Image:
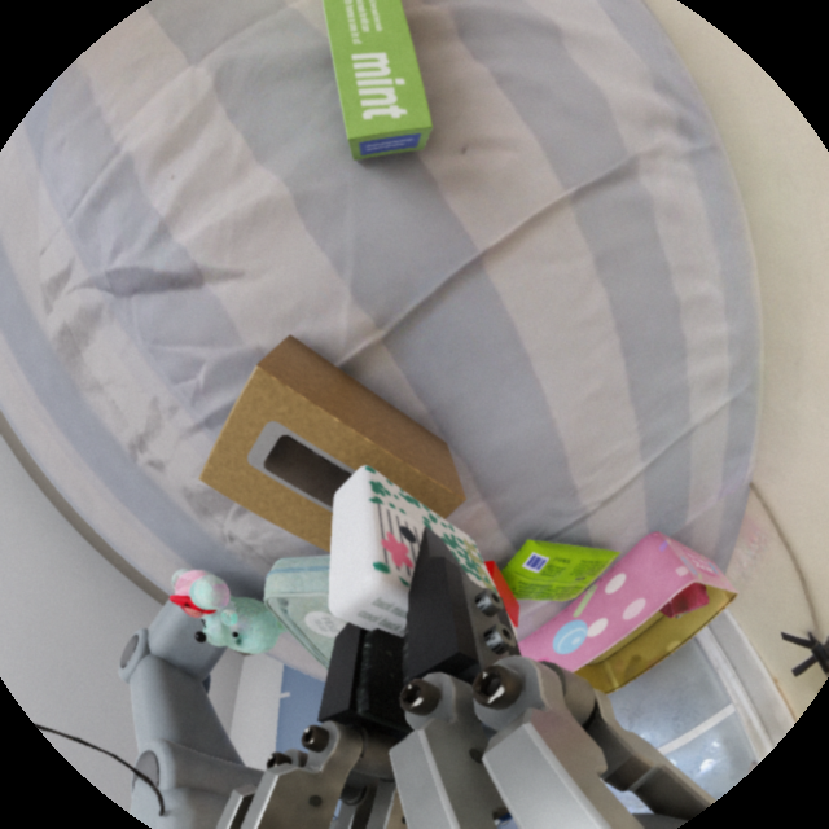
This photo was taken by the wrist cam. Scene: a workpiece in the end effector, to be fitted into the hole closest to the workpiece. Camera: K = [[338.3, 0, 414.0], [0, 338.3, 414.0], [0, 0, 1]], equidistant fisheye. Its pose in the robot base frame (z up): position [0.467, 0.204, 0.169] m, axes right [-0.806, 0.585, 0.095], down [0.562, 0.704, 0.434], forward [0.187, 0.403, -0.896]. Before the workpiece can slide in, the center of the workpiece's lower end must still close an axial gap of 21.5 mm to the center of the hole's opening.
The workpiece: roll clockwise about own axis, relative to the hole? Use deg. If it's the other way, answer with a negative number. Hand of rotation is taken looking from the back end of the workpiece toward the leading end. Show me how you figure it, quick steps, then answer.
Across its leading end, its midline runs from [392, 533] to [424, 504]
Matched to the hole, that would run from [394, 534] to [423, 503]
So it's rolled about 6° clockwise
=> 6

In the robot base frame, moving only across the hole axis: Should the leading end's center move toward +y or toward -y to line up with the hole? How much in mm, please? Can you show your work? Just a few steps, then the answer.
Move to the right ≈ -29.6 mm, along [-0.75, 0.66, 0.00]
Move away from the viewer ≈ 3.0 mm, along [0.66, 0.75, 0.00]
y: -29.6 × 0.66 + 3.0 × 0.75 = -17.3 mm
=> 17.3 mm -y

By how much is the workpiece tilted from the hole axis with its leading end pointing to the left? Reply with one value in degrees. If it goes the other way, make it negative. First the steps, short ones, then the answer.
Leading end at [408, 519]
10 mm back along its center line: [412, 536]
If it were straight, that would be at [410, 538]
The difference has a component of 1.7 px to the right
At about 2.92 px/mm, that's 1.7 / 2.92 = 0.6 mm
Its back end leans asin(0.6 / 10) = 3° that way, so its leading end points to the left
=> 3

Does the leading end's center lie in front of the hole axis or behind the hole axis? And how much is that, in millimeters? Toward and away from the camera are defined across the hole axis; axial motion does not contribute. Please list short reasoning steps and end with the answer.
Leading end at [408, 519], hole at [333, 486]
Gap along the axis ≈ 21.5 mm
Pushed straight in, it lands at [404, 483]
Its miss has a component of 5.7 px toward the viewer
Scale that way ≈ 1.9 px/mm
Offset = 5.7 / 1.9 = 3.0 mm
=> 3.0 mm in front

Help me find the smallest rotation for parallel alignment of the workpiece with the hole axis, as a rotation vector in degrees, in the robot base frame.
[-2, 6, 0]

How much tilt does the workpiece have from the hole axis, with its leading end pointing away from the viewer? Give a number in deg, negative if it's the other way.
5

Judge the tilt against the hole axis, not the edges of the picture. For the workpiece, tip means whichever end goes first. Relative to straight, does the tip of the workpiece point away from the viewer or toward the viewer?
away

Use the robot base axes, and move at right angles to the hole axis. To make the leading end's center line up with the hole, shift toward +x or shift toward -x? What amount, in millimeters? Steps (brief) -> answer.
Move to the right ≈ -29.6 mm, along [-0.75, 0.66, 0.00]
Move away from the viewer ≈ 3.0 mm, along [0.66, 0.75, 0.00]
x: -29.6 × -0.75 + 3.0 × 0.66 = 24.2 mm
=> 24.2 mm +x

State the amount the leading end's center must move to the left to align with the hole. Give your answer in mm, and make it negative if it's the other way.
29.6

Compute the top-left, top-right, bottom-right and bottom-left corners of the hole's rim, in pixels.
[283, 432], [404, 503], [376, 530], [261, 466]

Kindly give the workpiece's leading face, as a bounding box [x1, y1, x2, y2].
[332, 460, 473, 563]

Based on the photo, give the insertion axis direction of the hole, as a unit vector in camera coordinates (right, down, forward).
[-0.09, -0.43, 0.90]

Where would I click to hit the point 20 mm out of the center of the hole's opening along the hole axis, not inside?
[327, 519]

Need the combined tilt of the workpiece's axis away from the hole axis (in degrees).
6
